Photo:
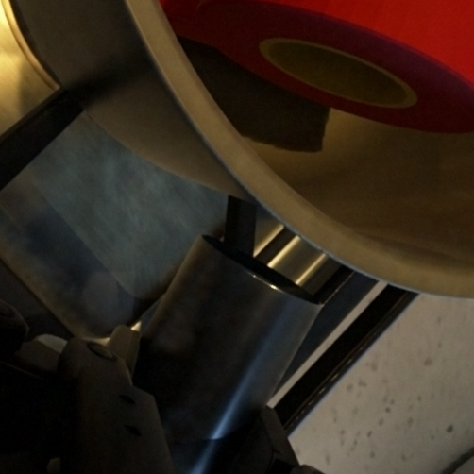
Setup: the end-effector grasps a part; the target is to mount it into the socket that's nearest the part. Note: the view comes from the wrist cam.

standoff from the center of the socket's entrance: 49 mm

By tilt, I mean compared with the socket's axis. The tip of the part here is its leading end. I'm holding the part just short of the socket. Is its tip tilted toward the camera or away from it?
Toward the camera.

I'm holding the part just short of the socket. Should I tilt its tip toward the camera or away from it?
Away from the camera.
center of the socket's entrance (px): (335, 74)
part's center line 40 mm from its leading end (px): (171, 424)
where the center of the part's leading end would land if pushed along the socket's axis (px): (339, 66)

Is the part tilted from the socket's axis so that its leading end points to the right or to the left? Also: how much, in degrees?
right, 7.8°

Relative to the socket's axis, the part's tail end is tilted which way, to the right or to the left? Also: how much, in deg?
left, 7.8°
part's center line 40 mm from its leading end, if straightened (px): (192, 440)
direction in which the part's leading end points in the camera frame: [0.49, -0.87, -0.01]

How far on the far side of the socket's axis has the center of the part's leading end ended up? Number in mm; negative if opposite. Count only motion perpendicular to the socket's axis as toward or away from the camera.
-8

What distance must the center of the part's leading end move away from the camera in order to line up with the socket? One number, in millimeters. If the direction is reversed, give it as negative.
+8
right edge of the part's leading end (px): (322, 304)
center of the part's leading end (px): (260, 268)
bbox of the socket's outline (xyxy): [268, 43, 407, 104]
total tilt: 8.5°
